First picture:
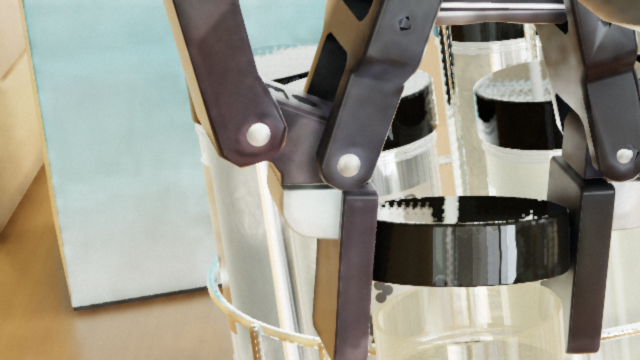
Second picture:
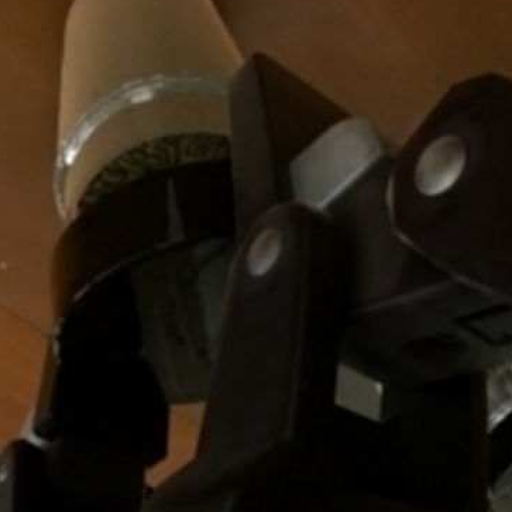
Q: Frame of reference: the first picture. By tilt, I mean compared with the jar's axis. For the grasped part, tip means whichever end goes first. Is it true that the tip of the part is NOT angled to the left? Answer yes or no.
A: no

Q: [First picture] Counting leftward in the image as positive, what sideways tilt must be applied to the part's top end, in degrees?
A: 4°

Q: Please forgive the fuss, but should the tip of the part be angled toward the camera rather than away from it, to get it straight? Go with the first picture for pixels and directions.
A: No

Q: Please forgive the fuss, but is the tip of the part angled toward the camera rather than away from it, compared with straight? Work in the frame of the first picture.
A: Yes

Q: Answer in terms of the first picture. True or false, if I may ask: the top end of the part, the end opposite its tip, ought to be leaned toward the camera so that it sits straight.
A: True
